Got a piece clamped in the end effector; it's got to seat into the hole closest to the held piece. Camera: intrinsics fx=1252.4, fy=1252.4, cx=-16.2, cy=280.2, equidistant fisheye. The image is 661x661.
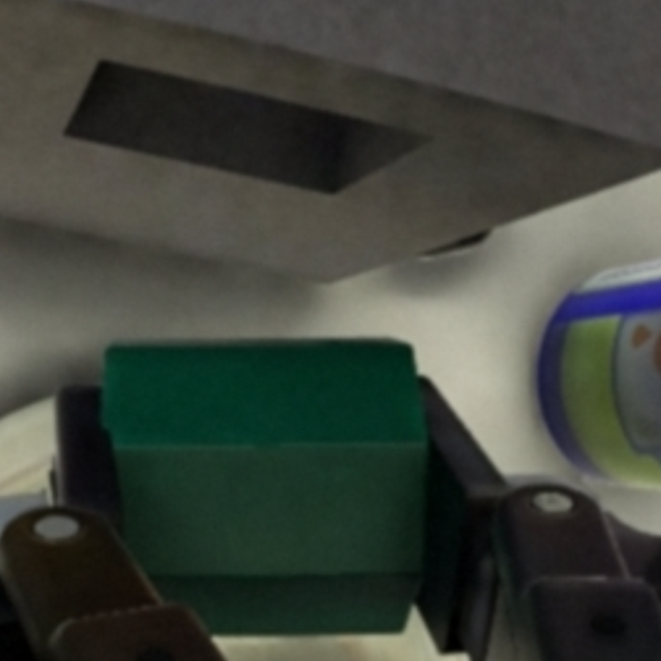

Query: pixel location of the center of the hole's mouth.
(232, 135)
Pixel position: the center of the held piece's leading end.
(256, 341)
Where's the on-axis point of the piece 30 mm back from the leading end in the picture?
(254, 562)
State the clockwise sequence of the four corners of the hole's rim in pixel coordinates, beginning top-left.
(99, 58), (436, 137), (332, 195), (61, 135)
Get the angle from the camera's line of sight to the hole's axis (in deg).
75°
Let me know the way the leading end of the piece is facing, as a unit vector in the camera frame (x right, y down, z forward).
[-0.01, -1.00, -0.01]
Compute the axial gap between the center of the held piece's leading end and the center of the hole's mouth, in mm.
24.6 mm
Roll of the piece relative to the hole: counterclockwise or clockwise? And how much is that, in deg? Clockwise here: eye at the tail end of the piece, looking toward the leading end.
Counterclockwise, 11°
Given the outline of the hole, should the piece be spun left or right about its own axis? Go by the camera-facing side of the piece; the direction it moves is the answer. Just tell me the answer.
Right
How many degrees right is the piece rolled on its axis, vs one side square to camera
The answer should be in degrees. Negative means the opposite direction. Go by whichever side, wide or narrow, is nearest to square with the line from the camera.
4
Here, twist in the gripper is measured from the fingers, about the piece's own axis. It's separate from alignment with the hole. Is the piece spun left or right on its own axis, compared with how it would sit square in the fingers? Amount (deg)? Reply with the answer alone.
Left, 7°
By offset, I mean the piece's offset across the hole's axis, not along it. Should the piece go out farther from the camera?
No
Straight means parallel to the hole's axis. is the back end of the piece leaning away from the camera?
yes
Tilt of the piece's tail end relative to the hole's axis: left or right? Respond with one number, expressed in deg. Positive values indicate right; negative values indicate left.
10
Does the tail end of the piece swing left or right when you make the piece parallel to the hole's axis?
Left
